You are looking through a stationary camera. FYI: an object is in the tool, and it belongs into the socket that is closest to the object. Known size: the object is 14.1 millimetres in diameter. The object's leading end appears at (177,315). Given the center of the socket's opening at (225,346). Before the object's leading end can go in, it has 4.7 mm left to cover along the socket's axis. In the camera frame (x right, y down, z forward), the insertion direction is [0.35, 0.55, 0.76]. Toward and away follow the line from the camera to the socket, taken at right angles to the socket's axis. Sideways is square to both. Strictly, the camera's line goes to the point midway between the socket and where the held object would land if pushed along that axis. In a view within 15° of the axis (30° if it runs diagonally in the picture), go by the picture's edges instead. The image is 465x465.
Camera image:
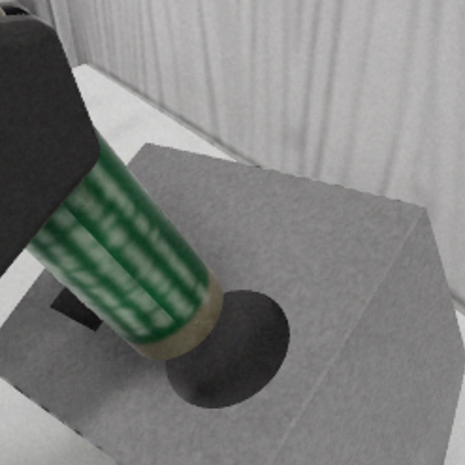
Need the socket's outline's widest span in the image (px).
135 px
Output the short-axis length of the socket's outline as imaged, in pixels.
104 px
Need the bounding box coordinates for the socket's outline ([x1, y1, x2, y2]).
[165, 290, 289, 408]
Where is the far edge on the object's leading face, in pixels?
(154,287)
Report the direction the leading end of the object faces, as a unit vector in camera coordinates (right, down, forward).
[0.39, 0.53, 0.75]
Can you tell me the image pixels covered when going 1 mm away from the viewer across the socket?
5.9
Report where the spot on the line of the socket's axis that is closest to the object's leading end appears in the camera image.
(210,328)
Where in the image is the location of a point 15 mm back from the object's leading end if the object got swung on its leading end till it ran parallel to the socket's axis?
(118,246)
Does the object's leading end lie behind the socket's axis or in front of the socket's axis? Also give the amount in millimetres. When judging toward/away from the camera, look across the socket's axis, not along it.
behind, 5.3 mm
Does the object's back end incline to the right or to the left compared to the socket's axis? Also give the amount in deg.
left, 2.1 degrees
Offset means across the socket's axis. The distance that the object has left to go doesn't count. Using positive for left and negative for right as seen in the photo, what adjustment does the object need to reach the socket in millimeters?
-2.0 mm
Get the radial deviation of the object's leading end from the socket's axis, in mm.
5.7 mm
